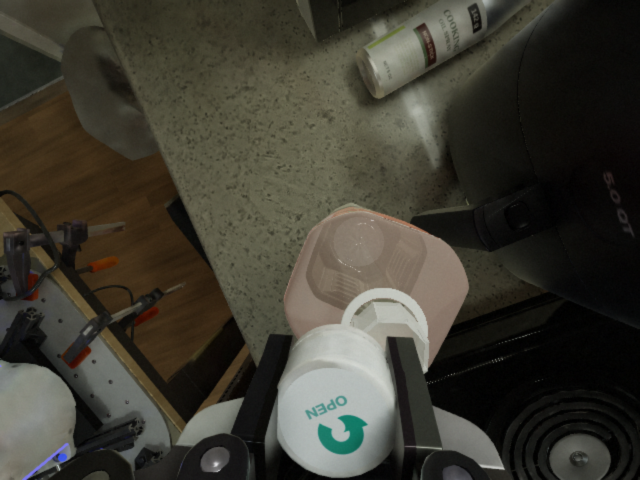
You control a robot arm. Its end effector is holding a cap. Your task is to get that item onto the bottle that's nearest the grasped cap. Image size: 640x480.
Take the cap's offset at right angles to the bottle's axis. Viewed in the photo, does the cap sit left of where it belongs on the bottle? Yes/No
Yes
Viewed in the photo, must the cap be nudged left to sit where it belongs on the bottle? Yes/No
No
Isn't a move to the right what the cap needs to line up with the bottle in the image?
Yes
